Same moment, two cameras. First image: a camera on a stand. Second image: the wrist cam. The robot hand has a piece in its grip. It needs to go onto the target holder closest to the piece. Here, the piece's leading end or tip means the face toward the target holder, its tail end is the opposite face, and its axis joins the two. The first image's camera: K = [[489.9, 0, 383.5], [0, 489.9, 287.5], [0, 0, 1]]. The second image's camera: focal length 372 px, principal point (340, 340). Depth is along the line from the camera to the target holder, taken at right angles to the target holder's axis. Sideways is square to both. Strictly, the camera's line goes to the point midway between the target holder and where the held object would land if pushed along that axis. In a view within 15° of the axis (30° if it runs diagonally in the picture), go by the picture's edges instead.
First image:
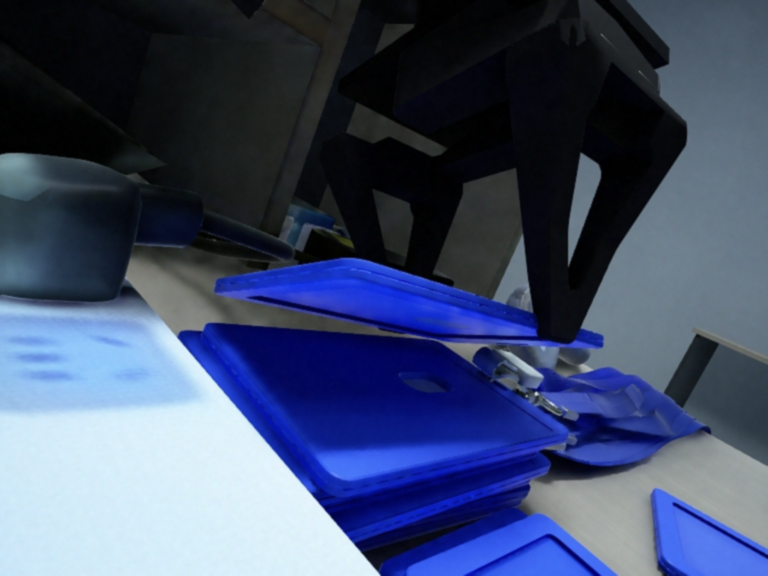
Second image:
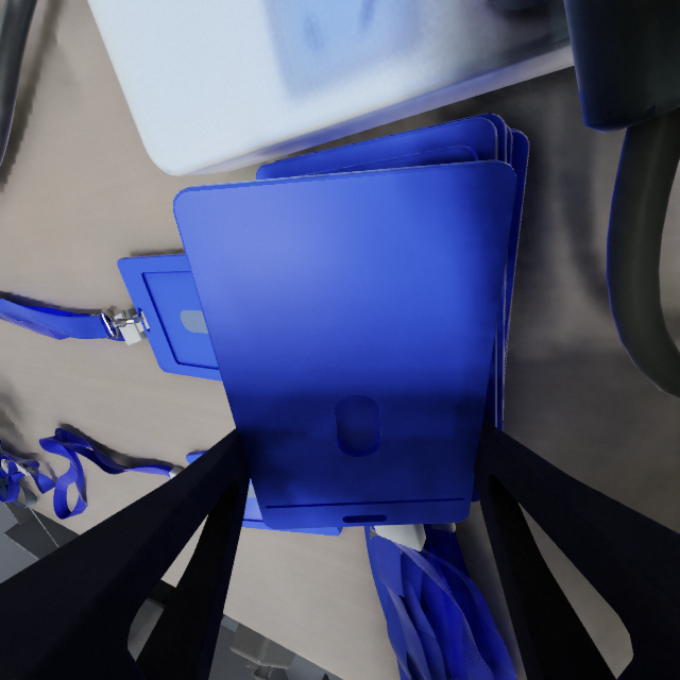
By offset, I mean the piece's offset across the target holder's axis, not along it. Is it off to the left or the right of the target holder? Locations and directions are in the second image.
right
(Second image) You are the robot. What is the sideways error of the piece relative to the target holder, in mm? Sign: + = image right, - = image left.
+4.0 mm
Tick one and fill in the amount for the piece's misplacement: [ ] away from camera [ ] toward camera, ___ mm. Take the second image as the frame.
Toward camera, 2.9 mm
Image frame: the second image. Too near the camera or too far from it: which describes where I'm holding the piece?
Too near the camera.
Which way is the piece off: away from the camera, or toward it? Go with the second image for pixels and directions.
toward
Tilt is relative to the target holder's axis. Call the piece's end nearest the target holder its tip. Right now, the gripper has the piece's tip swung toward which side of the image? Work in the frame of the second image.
Left
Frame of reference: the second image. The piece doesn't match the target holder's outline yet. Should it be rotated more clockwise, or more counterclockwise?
It should be rotated more counterclockwise.
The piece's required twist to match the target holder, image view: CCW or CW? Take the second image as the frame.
CCW
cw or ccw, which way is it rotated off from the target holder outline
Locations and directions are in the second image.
cw
